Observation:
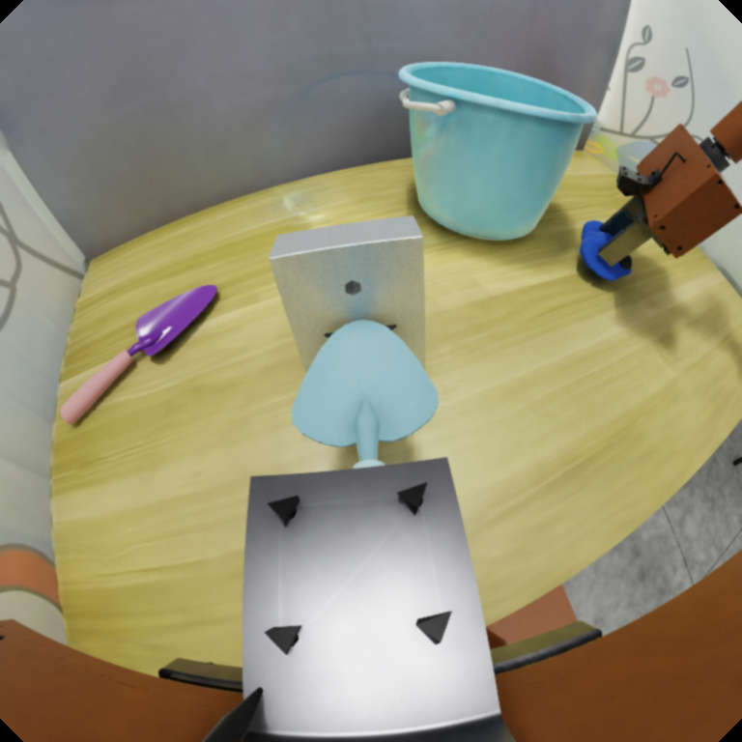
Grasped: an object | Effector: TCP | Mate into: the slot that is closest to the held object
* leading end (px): [359, 321]
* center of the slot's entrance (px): [360, 335]
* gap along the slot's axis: 0 mm
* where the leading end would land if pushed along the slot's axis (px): [359, 320]
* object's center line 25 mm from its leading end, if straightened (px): [360, 347]
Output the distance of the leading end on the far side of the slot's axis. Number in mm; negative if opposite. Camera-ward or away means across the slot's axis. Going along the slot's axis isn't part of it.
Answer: -12
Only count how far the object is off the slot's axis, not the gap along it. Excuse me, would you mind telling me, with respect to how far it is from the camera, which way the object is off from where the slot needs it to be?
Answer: Too near the camera
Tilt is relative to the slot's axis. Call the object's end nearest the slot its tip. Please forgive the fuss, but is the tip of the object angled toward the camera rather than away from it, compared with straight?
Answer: Yes
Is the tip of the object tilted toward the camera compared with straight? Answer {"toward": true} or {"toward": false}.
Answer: {"toward": true}
